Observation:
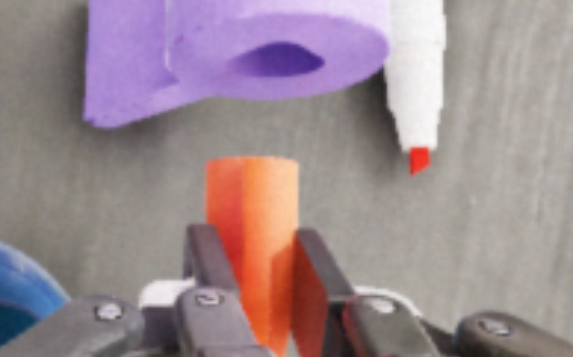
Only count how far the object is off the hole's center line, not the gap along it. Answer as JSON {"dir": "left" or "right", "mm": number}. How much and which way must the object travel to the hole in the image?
{"dir": "right", "mm": 5.8}
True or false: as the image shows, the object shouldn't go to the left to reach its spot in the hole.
True
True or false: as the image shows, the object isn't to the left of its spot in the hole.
False
